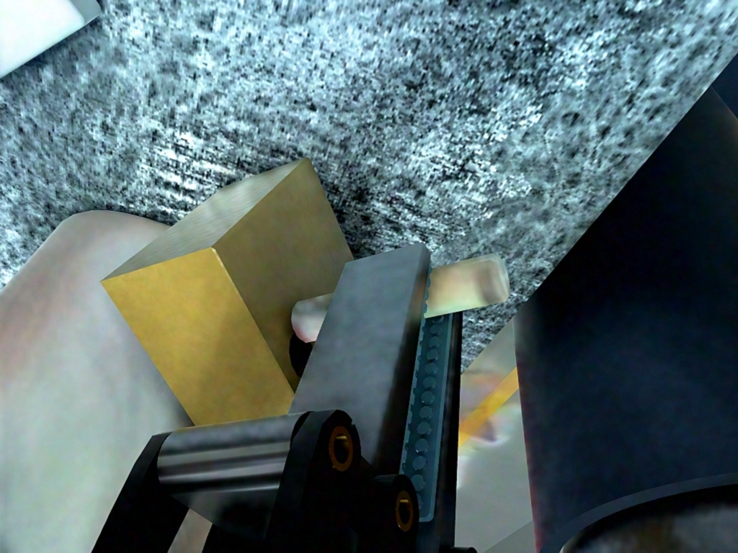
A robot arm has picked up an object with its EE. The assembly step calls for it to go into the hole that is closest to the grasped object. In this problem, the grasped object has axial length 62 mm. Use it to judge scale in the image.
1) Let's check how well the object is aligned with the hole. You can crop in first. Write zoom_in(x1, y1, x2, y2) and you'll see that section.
zoom_in(190, 230, 400, 440)
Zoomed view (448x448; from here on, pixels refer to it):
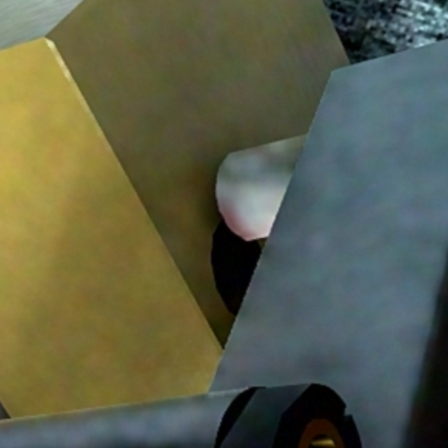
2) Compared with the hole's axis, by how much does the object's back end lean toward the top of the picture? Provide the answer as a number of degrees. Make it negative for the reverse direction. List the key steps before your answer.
Leading end at [237, 197]
10 mm back along its center line: [297, 183]
If it were straight, that would be at [300, 182]
The difference has a component of 0.6 px toward the bottom of the picture
At about 7.31 px/mm, that's 0.6 / 7.31 = 0.1 mm
Its back end leans asin(0.1 / 10) = 1° that way, so its leading end points toward the top of the picture
So: -1
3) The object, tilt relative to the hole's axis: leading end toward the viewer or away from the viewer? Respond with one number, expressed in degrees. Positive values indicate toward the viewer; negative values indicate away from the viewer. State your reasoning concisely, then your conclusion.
If it were straight, the object would be seen about 61° from end-on
It's seen about 55° from end-on
Its back end leans 61 - 55 = 6° toward the viewer, so its leading end points away from the viewer
So: -6
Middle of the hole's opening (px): [239, 267]
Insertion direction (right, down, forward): [-0.91, 0.23, 0.36]
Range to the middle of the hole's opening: 16.5 cm
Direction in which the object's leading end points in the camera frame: [-0.87, 0.22, 0.45]
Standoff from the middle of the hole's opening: 2.0 mm
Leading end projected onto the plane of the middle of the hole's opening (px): [225, 200]
